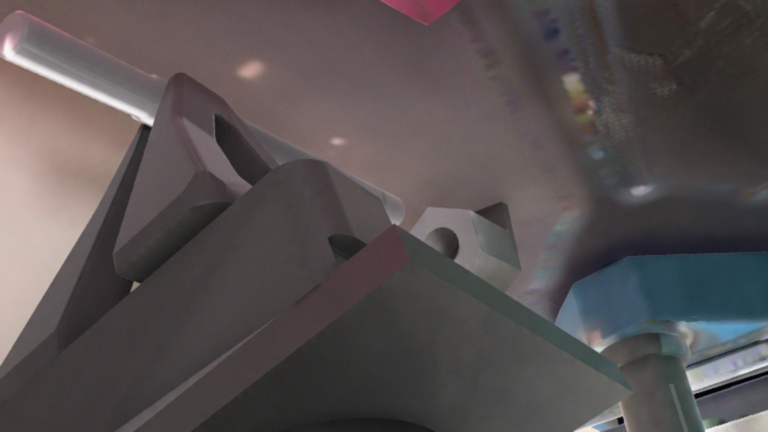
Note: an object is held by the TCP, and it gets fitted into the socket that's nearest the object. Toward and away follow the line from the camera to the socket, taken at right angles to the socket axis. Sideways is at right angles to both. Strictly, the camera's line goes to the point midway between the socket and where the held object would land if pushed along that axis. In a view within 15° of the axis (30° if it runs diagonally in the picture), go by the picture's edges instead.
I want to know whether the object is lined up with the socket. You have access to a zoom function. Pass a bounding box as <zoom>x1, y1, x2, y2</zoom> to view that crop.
<zoom>370, 170, 500, 300</zoom>
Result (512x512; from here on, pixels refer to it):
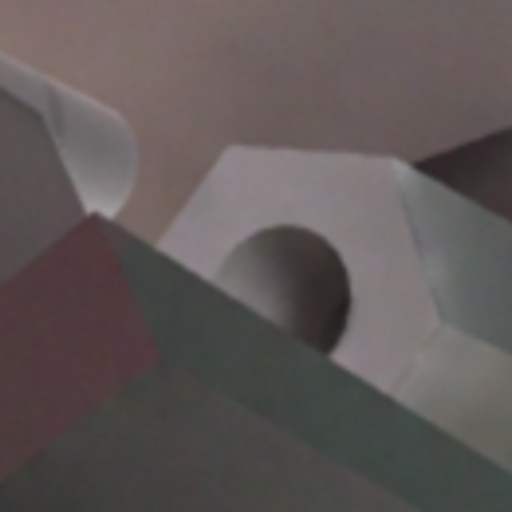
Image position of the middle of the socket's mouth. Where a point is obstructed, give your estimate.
(277, 305)
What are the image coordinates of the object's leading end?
(84, 171)
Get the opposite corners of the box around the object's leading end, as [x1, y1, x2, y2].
[28, 107, 142, 235]
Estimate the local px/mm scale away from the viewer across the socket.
9.9
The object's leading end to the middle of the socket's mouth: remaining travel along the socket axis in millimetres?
24 mm
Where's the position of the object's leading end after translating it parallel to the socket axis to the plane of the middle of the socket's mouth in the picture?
(228, 238)
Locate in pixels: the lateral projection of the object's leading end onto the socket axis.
(135, 241)
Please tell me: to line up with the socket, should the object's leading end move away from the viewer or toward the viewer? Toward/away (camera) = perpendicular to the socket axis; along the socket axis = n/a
Toward
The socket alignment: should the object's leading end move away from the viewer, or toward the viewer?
Toward
